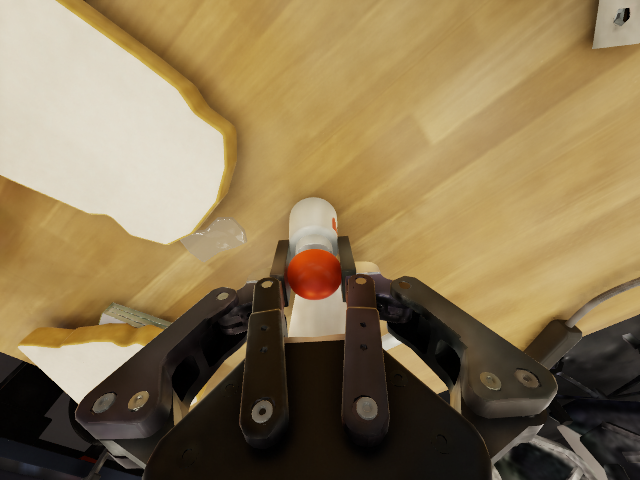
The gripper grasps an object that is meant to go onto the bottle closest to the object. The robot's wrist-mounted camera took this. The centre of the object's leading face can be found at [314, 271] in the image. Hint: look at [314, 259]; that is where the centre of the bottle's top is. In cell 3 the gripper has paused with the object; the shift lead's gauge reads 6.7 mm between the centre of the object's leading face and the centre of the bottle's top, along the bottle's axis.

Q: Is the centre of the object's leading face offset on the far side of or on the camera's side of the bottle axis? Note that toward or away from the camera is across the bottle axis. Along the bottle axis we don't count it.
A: Far side

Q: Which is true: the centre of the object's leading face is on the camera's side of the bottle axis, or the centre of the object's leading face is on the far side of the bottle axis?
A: Far side
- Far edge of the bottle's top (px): [314, 274]
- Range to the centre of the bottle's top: 14.5 cm
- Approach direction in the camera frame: [-0.03, -0.53, 0.85]
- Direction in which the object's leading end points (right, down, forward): [-0.02, -0.46, 0.89]
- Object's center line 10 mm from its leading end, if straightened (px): [315, 283]
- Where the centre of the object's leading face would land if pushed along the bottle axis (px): [314, 264]
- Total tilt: 4.6°
